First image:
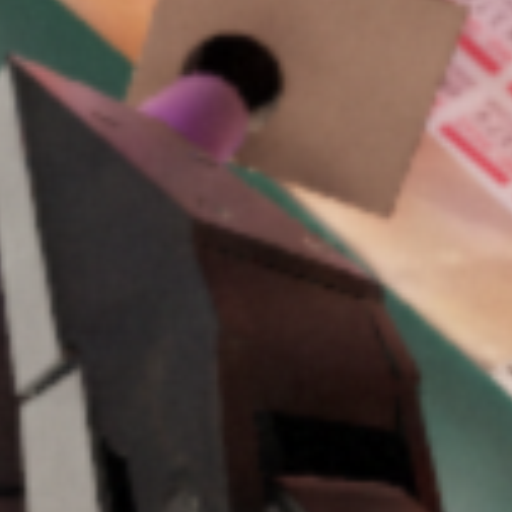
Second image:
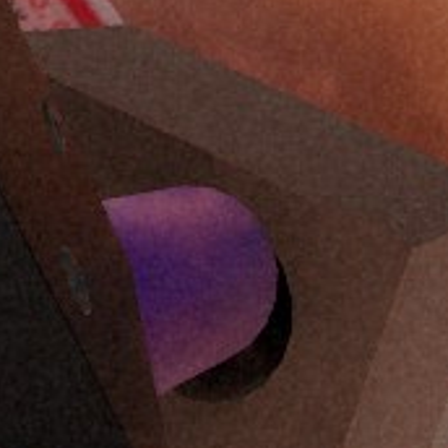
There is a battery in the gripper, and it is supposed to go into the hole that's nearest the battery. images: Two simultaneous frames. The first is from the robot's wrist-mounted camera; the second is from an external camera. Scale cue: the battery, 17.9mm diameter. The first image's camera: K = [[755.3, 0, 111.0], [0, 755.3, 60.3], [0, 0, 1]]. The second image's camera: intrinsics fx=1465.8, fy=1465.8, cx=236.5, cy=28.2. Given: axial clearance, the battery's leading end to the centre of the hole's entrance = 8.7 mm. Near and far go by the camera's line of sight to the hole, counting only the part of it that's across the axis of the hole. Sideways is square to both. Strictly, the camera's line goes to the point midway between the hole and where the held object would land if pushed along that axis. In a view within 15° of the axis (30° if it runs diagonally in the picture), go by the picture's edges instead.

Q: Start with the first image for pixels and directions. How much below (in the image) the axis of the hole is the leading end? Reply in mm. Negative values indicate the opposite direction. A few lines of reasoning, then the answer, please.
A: Leading end at (205, 116), hole at (230, 84)
Gap along the axis ≈ 8.7 mm
Pushed straight in, it lands at (210, 109)
Its miss has a component of 25.7 px down in the image
Scale that way ≈ 4.66 px/mm
Offset = 25.7 / 4.66 = 5.5 mm
Final answer: 5.5
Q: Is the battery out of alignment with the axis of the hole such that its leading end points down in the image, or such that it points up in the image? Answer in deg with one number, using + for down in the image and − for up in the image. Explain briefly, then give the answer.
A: Leading end at (205, 116)
10 mm back along its center line: (190, 129)
If it were straight, that would be at (198, 125)
The difference has a component of 4.6 px down in the image
At about 5.19 px/mm, that's 4.6 / 5.19 = 0.9 mm
Its tail end leans asin(0.9 / 10) = 5° that way, so its leading end points up in the image
Final answer: -5
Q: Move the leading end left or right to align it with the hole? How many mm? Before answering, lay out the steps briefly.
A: Leading end at (205, 116), hole at (230, 84)
Gap along the axis ≈ 8.7 mm
Pushed straight in, it lands at (210, 109)
Its miss has a component of 19.1 px left
Scale that way ≈ 4.73 px/mm
Offset = 19.1 / 4.73 = 4.0 mm
Final answer: right, 4.0 mm
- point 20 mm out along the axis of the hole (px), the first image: (219, 98)
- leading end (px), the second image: (196, 273)
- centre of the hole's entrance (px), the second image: (202, 303)
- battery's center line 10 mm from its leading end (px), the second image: (159, 286)
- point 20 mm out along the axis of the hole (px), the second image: (100, 345)
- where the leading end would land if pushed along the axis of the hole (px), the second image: (236, 258)
